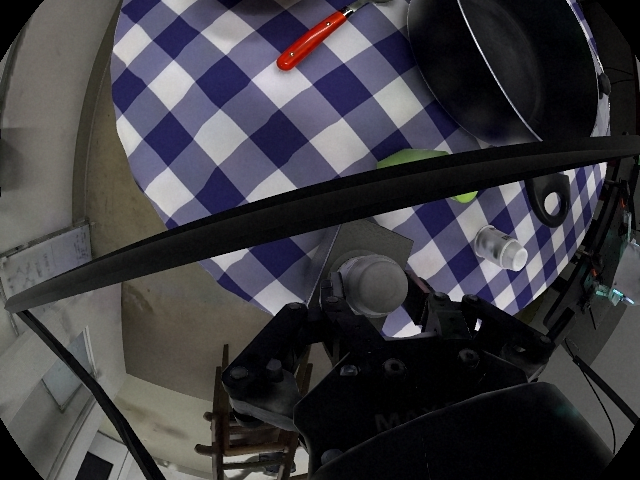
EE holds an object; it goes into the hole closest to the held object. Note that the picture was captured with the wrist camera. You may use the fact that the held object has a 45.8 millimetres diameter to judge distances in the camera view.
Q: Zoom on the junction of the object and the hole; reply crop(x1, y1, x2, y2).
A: crop(280, 200, 430, 350)
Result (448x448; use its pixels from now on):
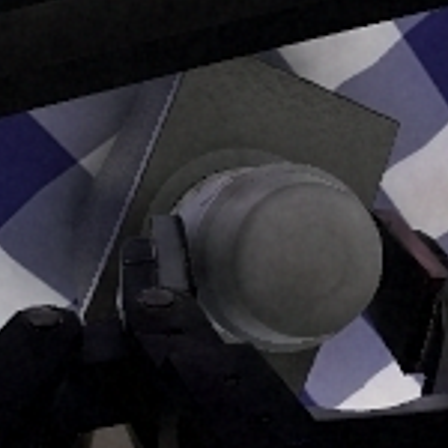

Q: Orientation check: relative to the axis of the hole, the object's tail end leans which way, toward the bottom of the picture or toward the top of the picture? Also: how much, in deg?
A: Up, 1.3°

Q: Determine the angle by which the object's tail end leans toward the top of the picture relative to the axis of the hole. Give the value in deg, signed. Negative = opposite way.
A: 1.3

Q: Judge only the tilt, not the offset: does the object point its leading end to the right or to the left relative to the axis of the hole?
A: Right

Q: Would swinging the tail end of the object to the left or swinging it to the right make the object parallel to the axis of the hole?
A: Right
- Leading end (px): [245, 252]
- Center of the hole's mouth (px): [241, 250]
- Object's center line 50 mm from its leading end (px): [287, 257]
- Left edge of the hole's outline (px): [159, 251]
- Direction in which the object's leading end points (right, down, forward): [0.00, 0.15, 0.99]

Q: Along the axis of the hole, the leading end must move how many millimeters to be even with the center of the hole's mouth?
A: Unclear when looking along the axis: about 8 to 31 mm. A look from the side would settle it.
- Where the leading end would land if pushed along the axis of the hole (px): [234, 250]
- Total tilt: 5.4°
